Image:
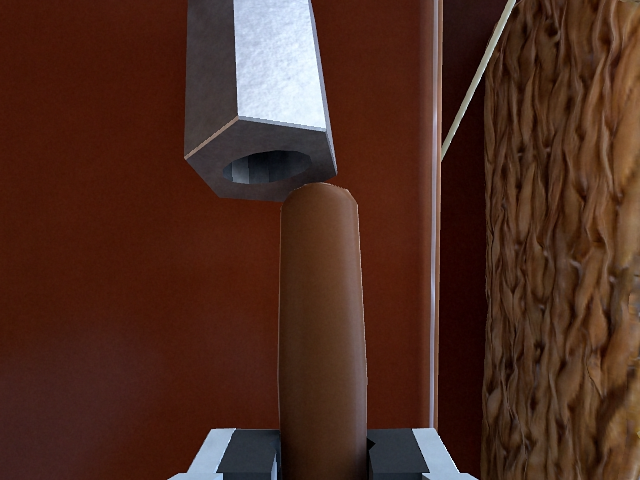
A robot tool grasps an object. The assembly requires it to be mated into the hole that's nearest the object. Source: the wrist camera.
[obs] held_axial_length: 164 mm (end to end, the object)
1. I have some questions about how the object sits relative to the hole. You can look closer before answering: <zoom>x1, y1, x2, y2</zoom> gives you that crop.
<zoom>160, 80, 540, 460</zoom>
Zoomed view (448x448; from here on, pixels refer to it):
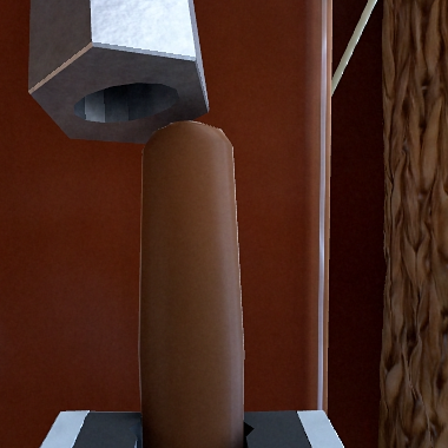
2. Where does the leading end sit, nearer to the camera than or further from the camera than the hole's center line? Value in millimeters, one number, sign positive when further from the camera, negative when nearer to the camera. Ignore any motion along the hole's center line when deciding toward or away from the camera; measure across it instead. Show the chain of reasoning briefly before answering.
Leading end at (186, 128), hole at (125, 103)
Gap along the axis ≈ 3.4 mm
Pushed straight in, it lands at (184, 112)
Its miss has a component of 13.4 px further from the camera
Scale that way ≈ 3.02 px/mm
Offset = 13.4 / 3.02 = 4.4 mm
So: 4.4
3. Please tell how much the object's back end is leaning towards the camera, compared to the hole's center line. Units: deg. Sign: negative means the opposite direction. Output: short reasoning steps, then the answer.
If it were straight, the object would be seen about 60° from end-on
It's seen about 76° from end-on
Its back end leans 76 - 60 = 16° further from the camera, so its leading end points nearer to the camera
So: -16
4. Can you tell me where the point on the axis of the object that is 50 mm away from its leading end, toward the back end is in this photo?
(190, 415)
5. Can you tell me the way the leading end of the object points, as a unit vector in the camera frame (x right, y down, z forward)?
[-0.02, -0.99, 0.12]
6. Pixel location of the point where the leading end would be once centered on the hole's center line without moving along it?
(126, 120)
